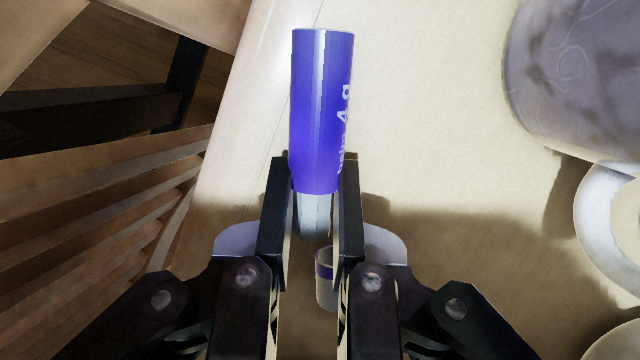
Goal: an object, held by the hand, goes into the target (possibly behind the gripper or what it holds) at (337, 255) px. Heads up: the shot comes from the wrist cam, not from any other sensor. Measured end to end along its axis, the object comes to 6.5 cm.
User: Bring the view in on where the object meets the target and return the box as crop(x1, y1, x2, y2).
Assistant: crop(160, 80, 440, 360)
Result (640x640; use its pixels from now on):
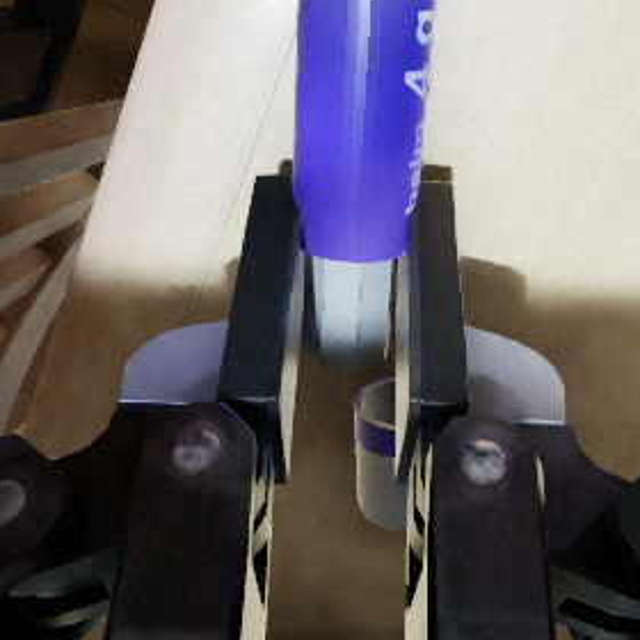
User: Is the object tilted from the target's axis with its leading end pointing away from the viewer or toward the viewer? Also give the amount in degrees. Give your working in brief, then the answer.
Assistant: If it were straight, the object would be seen about 63° from end-on
It's seen about 61° from end-on
Its rear end leans 63 - 61 = 2° toward the viewer, so its leading end points away from the viewer
=> Away, 2 degrees
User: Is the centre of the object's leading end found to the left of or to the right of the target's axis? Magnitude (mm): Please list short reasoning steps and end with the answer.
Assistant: Leading end at (345,348), target at (405,402)
Gap along the axis ≈ 15.2 mm
Pushed straight in, it lands at (348,435)
Its miss has a component of 57.9 px to the left
Scale that way ≈ 6.02 px/mm
Offset = 57.9 / 6.02 = 9.6 mm
=> Left, 9.6 mm
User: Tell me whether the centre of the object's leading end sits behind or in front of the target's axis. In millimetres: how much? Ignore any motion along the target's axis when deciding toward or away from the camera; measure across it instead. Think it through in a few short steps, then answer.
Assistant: Leading end at (345,348), target at (405,402)
Gap along the axis ≈ 15.2 mm
Pushed straight in, it lands at (348,435)
Its miss has a component of 32.0 px toward the viewer
Scale that way ≈ 3.26 px/mm
Offset = 32.0 / 3.26 = 9.8 mm
=> In front, 9.8 mm
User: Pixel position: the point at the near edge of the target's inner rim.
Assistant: (407,426)
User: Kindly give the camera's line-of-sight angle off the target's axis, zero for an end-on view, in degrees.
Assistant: 59 degrees
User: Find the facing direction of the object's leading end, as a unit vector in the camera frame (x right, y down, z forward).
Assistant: [-0.07, 0.94, 0.34]
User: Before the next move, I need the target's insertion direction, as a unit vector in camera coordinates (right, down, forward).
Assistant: [0.02, 0.95, 0.30]
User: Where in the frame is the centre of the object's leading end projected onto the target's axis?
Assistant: (405,321)
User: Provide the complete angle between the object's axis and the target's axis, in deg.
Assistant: 6 degrees
